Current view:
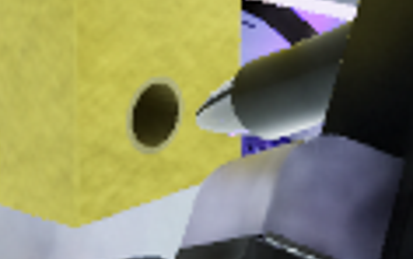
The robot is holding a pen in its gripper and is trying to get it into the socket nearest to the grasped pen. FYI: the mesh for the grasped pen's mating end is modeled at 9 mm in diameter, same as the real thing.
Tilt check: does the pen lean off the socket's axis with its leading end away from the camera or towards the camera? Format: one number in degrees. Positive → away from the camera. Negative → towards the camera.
23
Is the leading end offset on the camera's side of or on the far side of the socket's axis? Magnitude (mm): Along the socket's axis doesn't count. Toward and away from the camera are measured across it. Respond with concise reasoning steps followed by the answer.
Leading end at (206, 117), socket at (155, 115)
Gap along the axis ≈ 6.6 mm
Pushed straight in, it lands at (174, 110)
Its miss has a component of 17.1 px away from the camera
Scale that way ≈ 4.64 px/mm
Offset = 17.1 / 4.64 = 3.7 mm
Answer: far side, 3.7 mm
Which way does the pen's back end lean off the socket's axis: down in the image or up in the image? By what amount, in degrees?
up, 14°
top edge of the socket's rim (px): (164, 83)
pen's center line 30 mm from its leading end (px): (312, 81)
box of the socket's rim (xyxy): [131, 82, 178, 147]
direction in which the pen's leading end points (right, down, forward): [-0.58, 0.28, 0.77]
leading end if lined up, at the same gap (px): (187, 122)
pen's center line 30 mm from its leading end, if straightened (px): (368, 154)
